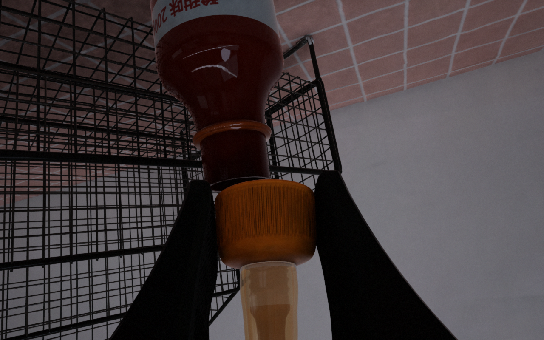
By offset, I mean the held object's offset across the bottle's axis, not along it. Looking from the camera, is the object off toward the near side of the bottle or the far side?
Near side
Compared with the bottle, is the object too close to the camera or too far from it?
Too close
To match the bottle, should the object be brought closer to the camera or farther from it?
Farther
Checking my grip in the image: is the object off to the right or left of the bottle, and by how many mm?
Right, 8.4 mm
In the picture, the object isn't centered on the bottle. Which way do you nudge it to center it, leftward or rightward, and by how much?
Leftward, 8.4 mm
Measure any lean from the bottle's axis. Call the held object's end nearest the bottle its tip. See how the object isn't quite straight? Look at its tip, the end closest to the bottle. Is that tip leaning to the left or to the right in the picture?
Right
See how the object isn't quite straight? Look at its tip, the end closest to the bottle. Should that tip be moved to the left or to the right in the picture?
Left
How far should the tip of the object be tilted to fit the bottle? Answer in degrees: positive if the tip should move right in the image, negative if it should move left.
-5°
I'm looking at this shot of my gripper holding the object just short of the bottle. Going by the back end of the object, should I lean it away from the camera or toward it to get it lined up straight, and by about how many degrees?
Away from the camera, 13°
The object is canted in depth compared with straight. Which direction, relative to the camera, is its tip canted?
Away from the camera
